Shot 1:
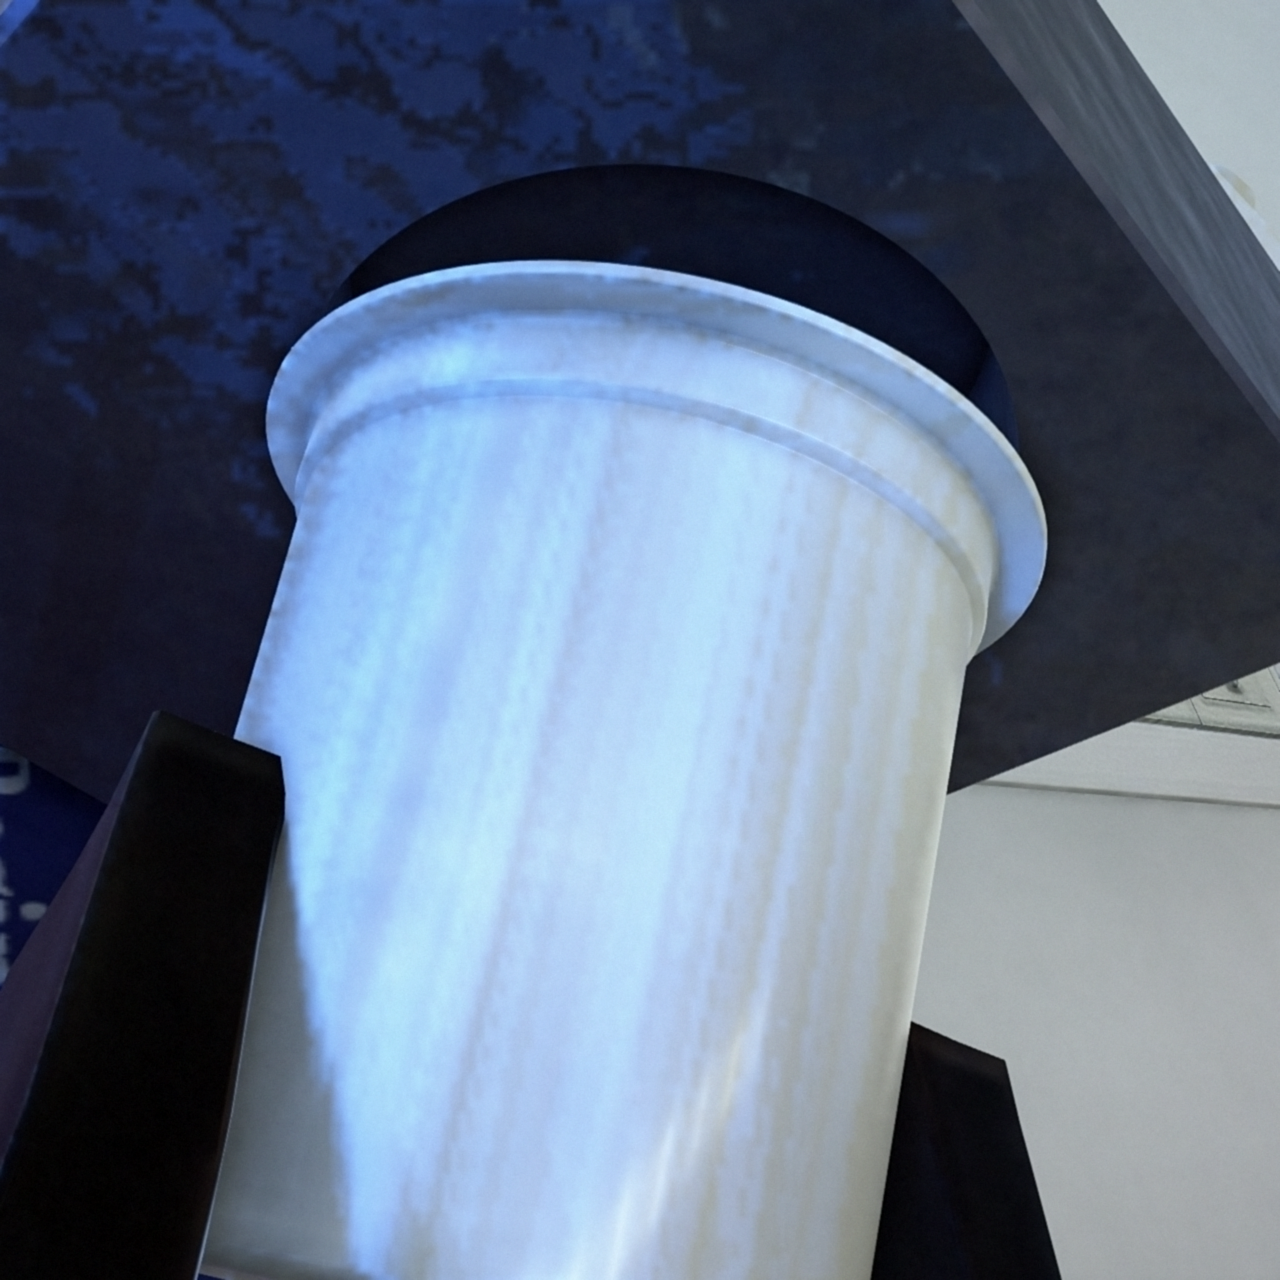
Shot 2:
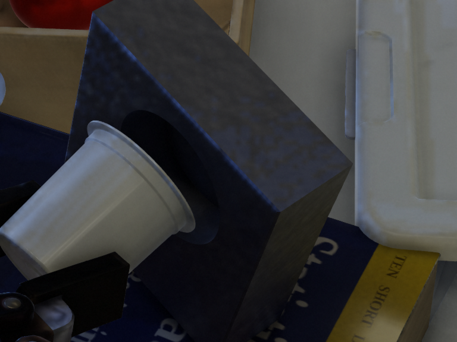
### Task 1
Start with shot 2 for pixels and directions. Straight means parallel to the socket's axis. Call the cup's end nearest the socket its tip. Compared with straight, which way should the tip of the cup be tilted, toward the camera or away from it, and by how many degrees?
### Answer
Away from the camera, 11°

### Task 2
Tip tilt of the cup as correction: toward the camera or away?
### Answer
As correction, the tip should be tilted 11° away from the camera.

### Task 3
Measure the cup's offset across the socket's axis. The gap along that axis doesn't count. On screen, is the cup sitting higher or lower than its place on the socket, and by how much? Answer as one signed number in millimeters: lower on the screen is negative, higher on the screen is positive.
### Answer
+5 mm

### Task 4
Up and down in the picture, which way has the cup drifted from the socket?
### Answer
Up

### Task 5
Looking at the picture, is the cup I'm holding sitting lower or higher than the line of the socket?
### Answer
higher

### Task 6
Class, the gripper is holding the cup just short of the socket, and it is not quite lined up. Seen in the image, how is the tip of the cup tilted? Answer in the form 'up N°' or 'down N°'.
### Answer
up 12°

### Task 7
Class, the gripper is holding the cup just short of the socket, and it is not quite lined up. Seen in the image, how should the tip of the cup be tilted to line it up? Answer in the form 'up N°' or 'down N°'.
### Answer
down 12°

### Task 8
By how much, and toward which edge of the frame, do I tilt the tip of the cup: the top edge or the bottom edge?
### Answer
12° toward the bottom edge

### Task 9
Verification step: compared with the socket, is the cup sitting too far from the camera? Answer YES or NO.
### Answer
NO

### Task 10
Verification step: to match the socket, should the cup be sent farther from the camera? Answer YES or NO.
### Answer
YES
